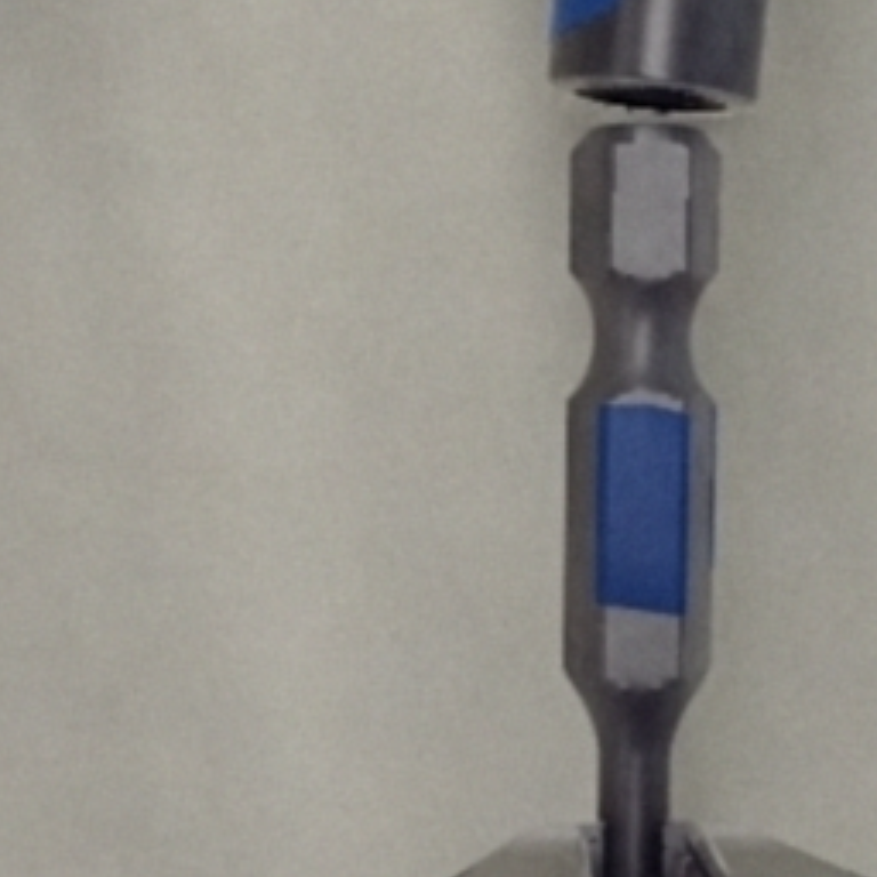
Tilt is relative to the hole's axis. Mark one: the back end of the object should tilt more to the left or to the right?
left
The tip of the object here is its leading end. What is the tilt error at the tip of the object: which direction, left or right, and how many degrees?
Left, 5.4°
